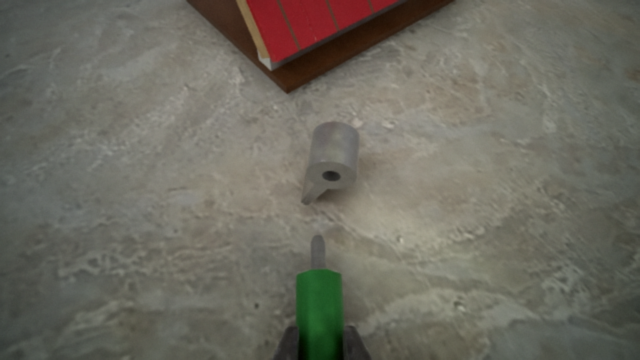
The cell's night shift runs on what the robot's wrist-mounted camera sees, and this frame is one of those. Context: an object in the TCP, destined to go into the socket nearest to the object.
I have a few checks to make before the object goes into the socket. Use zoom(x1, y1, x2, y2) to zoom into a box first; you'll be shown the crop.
zoom(190, 130, 420, 360)
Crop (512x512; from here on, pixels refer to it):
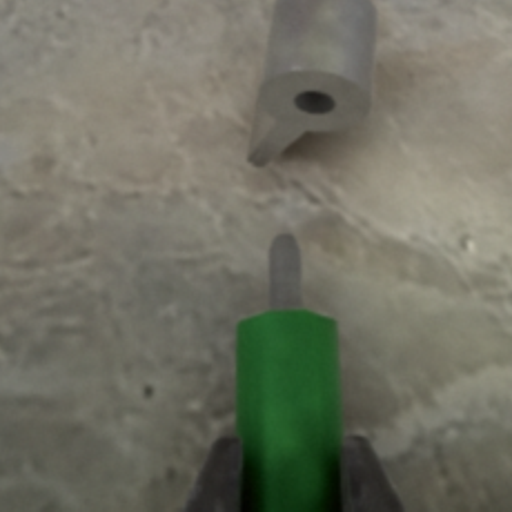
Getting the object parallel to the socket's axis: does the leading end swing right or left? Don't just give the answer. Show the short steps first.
Leading end at (284, 236)
30 mm back along its center line: (289, 451)
If it were straight, that would be at (256, 449)
The difference has a component of 33.3 px right
At about 7.66 px/mm, that's 33.3 / 7.66 = 4.3 mm
Its tail end leans asin(4.3 / 30) = 8° that way, so its leading end points left
Final answer: right
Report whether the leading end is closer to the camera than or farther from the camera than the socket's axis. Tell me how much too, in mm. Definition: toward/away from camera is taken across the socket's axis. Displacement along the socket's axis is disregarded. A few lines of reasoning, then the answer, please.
Leading end at (284, 236), socket at (314, 102)
Gap along the axis ≈ 24.3 mm
Pushed straight in, it lands at (301, 102)
Its miss has a component of 1.5 px farther from the camera
Scale that way ≈ 3.2 px/mm
Offset = 1.5 / 3.2 = 0.5 mm
Final answer: farther, 0.5 mm
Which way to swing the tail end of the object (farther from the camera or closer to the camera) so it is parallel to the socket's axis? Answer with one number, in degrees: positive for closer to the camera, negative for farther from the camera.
-1
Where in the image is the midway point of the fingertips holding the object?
(290, 467)
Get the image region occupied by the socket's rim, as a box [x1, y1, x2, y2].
[294, 91, 335, 114]
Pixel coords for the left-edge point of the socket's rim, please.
(293, 100)
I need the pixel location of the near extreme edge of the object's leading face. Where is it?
(284, 231)
